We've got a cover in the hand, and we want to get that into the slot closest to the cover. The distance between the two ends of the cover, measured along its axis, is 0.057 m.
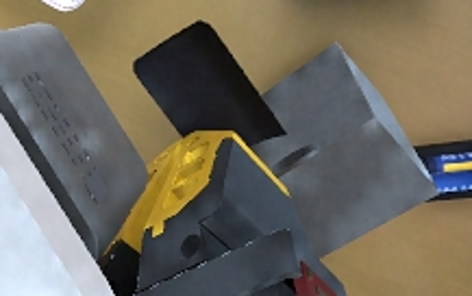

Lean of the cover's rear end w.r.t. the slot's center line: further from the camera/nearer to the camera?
nearer
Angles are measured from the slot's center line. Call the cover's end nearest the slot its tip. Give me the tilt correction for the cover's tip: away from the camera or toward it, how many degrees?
Toward the camera, 2°
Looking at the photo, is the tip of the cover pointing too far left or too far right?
It's pointing too far left.
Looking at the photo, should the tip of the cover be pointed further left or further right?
It should be pointed further right.
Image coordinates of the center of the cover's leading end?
(247, 150)
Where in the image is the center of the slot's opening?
(286, 161)
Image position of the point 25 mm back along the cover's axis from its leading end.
(213, 103)
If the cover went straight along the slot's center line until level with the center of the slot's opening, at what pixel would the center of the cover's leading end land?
(271, 176)
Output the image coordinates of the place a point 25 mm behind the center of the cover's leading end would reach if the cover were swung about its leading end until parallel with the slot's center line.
(207, 107)
